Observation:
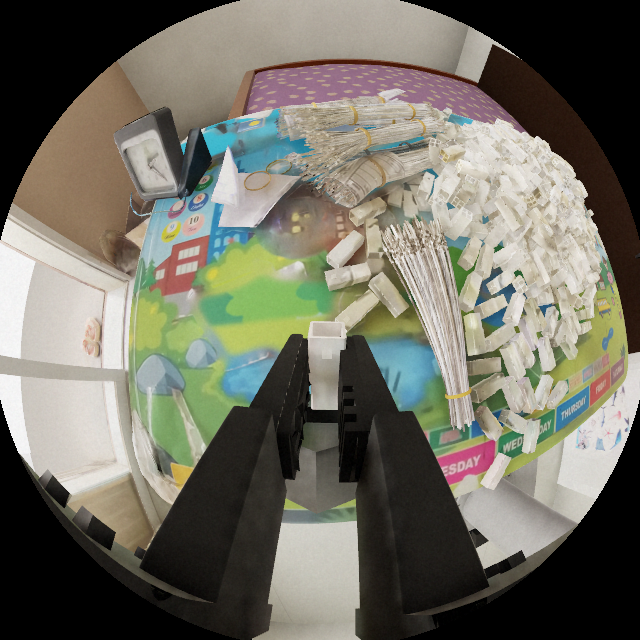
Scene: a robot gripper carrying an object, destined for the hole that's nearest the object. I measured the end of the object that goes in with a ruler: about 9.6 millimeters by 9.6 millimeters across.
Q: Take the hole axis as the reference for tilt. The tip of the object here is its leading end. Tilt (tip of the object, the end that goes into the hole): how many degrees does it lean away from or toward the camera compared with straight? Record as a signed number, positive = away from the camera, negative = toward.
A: 22°
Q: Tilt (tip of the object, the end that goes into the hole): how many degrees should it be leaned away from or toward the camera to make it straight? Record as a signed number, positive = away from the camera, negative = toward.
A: -22°
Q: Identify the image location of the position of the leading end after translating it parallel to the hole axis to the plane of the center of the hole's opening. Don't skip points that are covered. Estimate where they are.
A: (325, 414)
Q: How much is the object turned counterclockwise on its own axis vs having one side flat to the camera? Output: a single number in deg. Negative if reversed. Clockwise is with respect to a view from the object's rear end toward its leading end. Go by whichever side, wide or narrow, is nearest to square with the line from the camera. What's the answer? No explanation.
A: 0
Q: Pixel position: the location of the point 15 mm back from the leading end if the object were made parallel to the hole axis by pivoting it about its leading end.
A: (325, 355)
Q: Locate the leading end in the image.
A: (325, 400)
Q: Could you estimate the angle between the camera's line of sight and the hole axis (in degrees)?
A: 63
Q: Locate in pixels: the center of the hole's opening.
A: (320, 414)
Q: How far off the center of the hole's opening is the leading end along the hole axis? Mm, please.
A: 5 mm
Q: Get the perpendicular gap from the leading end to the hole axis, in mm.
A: 2
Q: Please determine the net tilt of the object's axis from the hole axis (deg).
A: 22
